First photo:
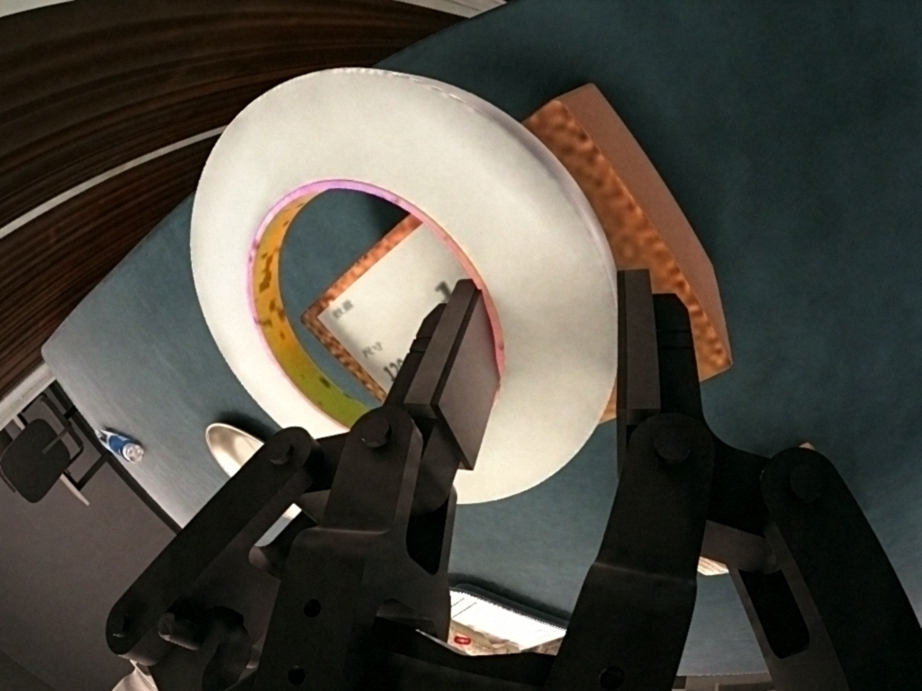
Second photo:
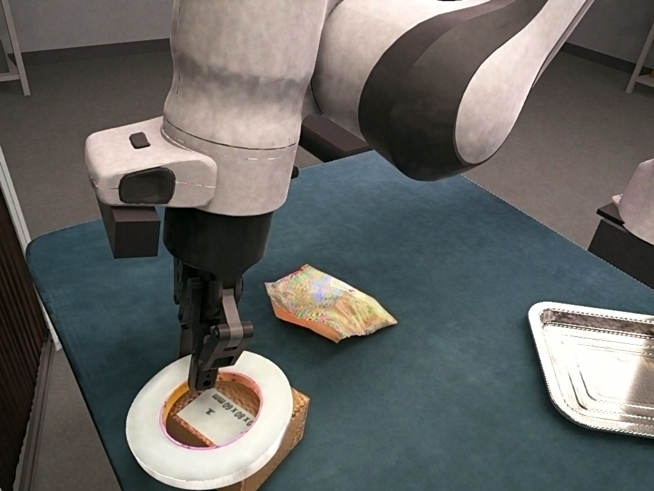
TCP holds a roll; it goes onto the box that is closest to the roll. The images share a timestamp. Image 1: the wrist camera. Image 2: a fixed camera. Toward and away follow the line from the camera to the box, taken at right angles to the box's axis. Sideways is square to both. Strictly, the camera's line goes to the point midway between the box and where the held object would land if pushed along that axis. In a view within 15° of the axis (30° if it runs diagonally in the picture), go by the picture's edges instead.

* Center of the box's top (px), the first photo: [489, 342]
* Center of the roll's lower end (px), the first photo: [385, 317]
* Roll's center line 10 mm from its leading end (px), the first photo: [368, 336]
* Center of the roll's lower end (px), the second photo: [214, 415]
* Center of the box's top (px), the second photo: [226, 397]
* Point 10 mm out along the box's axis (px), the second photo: [226, 389]
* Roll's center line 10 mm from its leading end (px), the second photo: [213, 407]
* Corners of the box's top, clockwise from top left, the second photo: [139, 395], [213, 337], [310, 398], [242, 472]
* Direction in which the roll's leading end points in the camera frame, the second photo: [-0.01, 0.82, 0.57]
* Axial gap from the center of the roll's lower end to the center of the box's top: 11.8 mm
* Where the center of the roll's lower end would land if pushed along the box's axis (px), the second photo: [215, 424]
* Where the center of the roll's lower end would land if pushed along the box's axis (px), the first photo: [404, 296]
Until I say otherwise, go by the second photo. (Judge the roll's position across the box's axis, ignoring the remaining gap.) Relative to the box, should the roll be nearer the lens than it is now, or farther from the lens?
Farther
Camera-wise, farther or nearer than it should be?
Nearer
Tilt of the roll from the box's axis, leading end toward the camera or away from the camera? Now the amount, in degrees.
Toward, 1°
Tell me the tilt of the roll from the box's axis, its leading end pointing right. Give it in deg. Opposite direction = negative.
4
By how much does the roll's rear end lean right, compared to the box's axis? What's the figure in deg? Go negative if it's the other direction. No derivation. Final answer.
-4
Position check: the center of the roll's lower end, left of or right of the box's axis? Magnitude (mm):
Left, 10.0 mm
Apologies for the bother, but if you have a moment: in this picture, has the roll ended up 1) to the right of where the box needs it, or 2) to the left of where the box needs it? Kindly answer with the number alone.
2
